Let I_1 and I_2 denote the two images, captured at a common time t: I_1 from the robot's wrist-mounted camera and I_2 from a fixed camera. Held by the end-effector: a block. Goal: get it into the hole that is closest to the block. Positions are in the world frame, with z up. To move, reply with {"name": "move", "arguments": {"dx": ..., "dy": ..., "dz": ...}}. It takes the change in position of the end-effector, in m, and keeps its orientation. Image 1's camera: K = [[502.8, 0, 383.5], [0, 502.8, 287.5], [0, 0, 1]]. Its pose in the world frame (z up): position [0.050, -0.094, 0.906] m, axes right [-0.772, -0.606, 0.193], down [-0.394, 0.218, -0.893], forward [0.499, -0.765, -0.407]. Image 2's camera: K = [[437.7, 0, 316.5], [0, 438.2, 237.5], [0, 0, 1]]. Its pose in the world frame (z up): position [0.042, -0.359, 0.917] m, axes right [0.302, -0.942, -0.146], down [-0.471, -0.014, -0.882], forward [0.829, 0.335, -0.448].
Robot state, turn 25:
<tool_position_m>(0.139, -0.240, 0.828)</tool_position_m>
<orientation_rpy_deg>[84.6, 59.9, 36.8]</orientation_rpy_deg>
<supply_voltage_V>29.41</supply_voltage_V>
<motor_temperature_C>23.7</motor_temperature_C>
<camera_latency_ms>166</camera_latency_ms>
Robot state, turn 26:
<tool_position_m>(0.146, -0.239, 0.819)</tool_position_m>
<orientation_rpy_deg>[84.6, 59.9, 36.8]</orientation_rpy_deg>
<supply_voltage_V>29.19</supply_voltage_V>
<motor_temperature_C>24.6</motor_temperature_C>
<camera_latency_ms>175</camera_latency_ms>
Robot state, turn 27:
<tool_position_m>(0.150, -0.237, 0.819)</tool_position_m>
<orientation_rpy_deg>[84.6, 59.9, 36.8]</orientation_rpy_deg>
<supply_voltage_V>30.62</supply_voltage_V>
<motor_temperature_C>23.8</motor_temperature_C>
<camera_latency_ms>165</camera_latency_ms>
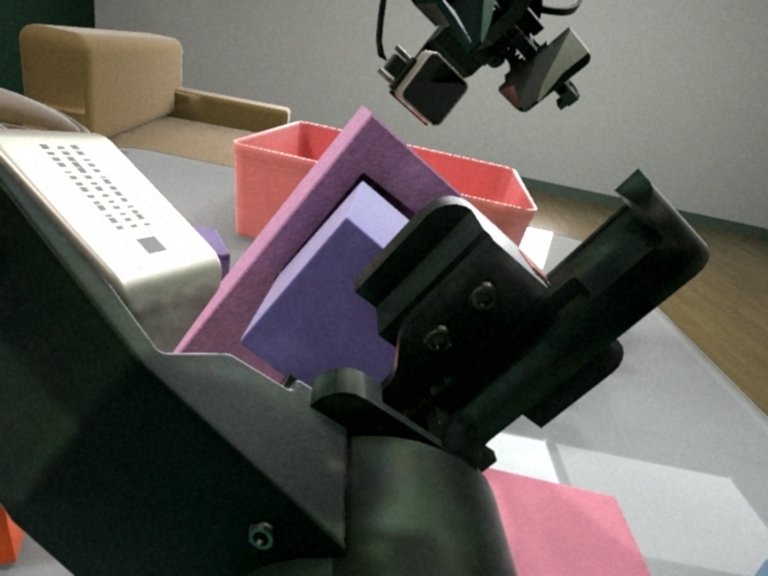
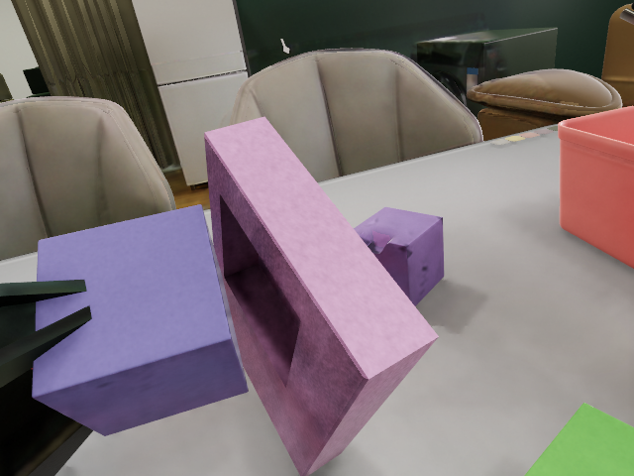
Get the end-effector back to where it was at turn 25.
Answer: {"name": "move", "arguments": {"dx": -0.011, "dy": -0.003, "dz": 0.009}}
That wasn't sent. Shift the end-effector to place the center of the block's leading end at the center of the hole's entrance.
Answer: {"name": "move", "arguments": {"dx": 0.007, "dy": -0.009, "dz": -0.001}}
